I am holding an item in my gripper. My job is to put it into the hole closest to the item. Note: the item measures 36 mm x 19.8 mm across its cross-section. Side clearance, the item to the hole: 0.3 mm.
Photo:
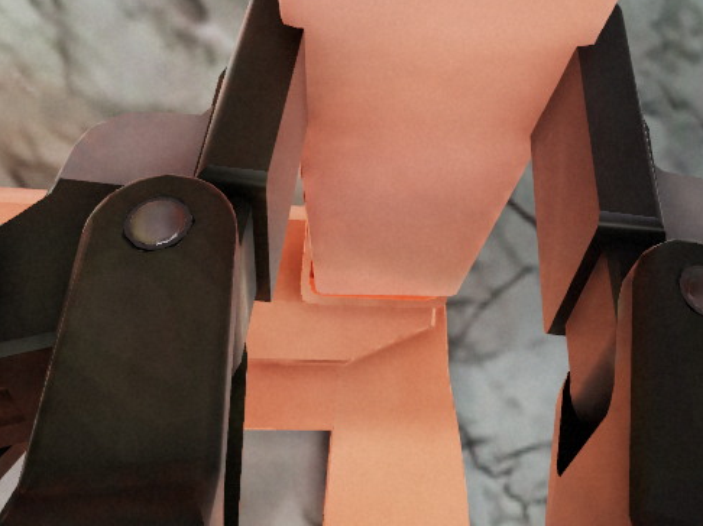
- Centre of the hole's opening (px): [378, 261]
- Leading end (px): [387, 256]
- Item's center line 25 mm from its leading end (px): [393, 223]
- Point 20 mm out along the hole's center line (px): [389, 274]
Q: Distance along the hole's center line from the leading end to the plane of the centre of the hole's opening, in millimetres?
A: Can't tell exactly when looking along the axis: roughly 0 to 19 mm. A side view would settle it.
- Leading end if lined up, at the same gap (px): [385, 269]
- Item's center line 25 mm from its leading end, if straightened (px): [404, 273]
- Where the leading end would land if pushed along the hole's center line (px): [380, 249]
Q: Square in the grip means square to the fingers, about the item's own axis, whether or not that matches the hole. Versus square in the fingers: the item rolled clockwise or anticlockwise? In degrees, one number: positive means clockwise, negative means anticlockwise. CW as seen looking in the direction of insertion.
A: -6
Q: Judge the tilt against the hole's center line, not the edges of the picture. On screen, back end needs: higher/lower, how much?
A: Lower, 25°
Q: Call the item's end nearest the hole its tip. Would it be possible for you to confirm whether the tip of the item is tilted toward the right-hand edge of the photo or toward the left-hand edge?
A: It is tilted toward the right-hand edge.
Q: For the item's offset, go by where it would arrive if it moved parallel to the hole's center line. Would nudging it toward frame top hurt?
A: Yes
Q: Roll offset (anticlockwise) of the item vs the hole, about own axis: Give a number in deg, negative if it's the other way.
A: +1
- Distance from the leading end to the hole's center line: 3.4 mm
